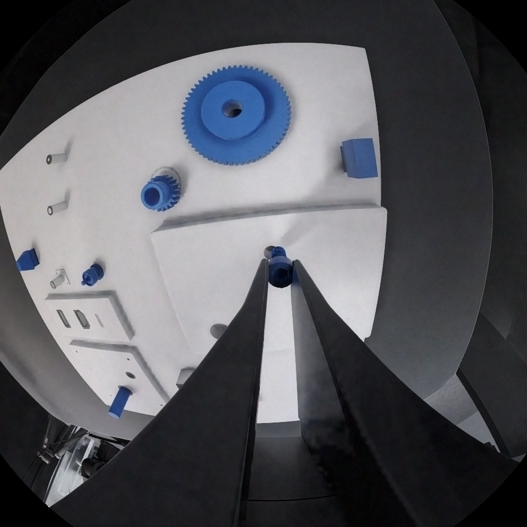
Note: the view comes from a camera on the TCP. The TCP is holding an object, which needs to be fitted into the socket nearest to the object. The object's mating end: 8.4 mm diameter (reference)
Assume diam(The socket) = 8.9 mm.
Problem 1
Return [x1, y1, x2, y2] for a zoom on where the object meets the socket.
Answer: [220, 190, 320, 290]
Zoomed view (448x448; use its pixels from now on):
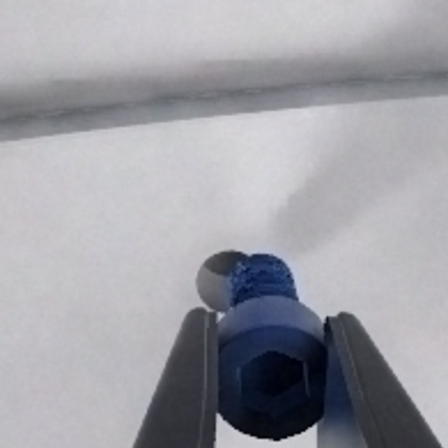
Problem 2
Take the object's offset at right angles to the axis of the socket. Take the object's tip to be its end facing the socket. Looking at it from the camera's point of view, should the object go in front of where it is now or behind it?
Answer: behind
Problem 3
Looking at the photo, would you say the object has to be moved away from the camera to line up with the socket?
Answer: Yes
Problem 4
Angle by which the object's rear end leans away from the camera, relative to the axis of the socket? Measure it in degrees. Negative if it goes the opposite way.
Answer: -1
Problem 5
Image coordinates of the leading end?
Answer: [260, 283]
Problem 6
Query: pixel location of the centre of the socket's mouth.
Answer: [230, 282]
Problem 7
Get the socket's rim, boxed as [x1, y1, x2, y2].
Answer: [196, 251, 264, 313]
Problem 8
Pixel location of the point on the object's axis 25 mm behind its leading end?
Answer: [270, 371]
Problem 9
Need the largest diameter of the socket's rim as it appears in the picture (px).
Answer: 67 px
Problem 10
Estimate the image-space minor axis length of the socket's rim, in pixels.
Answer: 62 px
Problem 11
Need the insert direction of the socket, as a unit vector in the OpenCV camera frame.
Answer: [0.00, -0.42, 0.91]
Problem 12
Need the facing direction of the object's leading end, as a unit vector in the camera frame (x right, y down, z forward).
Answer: [0.02, -0.40, 0.92]
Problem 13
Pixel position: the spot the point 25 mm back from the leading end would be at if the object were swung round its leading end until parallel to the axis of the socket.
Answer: [274, 375]
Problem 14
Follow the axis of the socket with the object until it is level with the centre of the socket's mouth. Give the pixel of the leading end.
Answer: [256, 257]
